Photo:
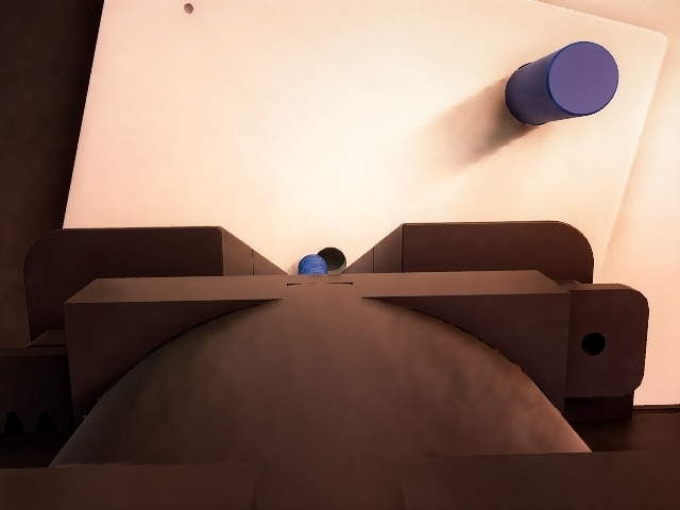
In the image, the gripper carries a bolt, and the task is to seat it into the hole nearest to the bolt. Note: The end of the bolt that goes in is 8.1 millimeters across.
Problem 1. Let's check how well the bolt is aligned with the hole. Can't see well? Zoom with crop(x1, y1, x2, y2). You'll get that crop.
crop(250, 210, 370, 330)
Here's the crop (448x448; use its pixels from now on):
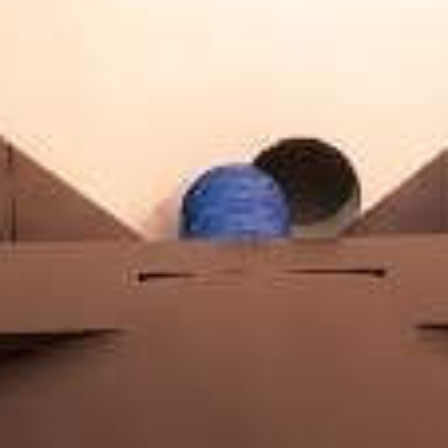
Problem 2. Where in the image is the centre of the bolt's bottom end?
(234, 214)
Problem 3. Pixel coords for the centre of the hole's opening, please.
(300, 197)
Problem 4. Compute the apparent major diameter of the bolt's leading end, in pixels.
109 px
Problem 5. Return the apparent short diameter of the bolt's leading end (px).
101 px
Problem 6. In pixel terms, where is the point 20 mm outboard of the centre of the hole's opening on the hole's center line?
(297, 243)
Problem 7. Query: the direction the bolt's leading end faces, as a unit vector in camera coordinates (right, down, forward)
[-0.06, -0.33, 0.94]
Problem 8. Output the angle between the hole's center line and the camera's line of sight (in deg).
9°
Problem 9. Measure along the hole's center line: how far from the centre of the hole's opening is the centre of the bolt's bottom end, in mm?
Unclear from nearly end-on: roughly 0 to 7 mm. A look from the side would help.
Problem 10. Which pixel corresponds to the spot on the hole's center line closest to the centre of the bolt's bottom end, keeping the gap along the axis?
(300, 201)
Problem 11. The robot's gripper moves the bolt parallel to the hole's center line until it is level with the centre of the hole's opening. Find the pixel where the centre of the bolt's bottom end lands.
(235, 210)
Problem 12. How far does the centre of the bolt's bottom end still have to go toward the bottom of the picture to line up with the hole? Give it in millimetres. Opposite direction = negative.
-1.0
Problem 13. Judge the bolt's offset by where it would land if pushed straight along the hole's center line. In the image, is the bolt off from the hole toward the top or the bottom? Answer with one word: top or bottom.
bottom
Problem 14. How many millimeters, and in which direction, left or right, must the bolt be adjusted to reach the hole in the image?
4.9 mm, right
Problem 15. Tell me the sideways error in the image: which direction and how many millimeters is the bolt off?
Left, 4.9 mm
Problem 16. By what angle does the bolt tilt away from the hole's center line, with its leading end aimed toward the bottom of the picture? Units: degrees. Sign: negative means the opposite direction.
-11
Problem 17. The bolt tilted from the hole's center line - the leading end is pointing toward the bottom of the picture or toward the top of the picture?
up
